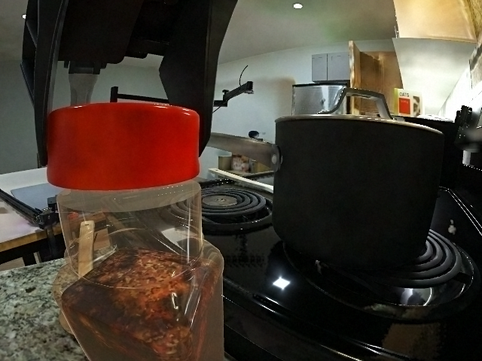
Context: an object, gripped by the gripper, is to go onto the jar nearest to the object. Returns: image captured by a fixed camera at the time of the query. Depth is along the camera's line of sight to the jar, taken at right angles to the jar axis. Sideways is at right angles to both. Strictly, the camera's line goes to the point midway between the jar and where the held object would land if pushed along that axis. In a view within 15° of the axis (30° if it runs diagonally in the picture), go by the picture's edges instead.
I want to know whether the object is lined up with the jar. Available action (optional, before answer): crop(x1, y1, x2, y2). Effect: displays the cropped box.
crop(30, 40, 310, 320)
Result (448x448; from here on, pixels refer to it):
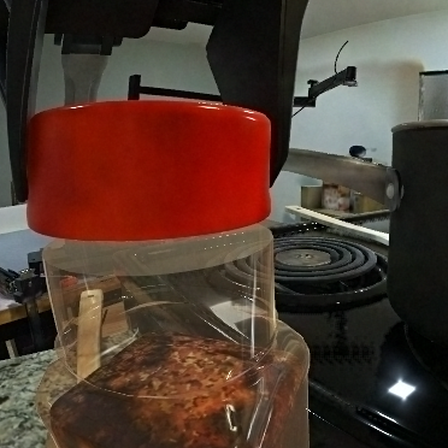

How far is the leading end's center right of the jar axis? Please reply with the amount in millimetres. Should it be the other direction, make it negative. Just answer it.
-1.4

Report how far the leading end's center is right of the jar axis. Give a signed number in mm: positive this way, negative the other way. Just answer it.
-1.4

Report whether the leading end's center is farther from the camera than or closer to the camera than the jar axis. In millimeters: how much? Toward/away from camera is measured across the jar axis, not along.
6.5 mm farther

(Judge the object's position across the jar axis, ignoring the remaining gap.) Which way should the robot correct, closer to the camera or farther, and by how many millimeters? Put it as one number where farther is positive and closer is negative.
-6.5 mm

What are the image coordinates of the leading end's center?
(149, 212)

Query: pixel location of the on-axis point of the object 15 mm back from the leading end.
(148, 146)

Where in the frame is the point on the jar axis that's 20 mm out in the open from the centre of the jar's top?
(154, 141)

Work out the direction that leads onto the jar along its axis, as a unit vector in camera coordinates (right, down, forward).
[-0.04, 0.98, 0.19]

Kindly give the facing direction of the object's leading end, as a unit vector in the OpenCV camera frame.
[-0.05, 0.98, 0.19]

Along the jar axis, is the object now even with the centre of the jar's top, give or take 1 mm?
No

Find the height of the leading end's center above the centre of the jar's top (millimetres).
4.0

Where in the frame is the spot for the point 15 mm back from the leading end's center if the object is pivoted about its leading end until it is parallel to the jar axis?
(147, 146)

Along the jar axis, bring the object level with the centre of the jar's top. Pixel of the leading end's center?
(150, 229)

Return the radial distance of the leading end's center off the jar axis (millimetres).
6.7

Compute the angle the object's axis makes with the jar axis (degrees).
0
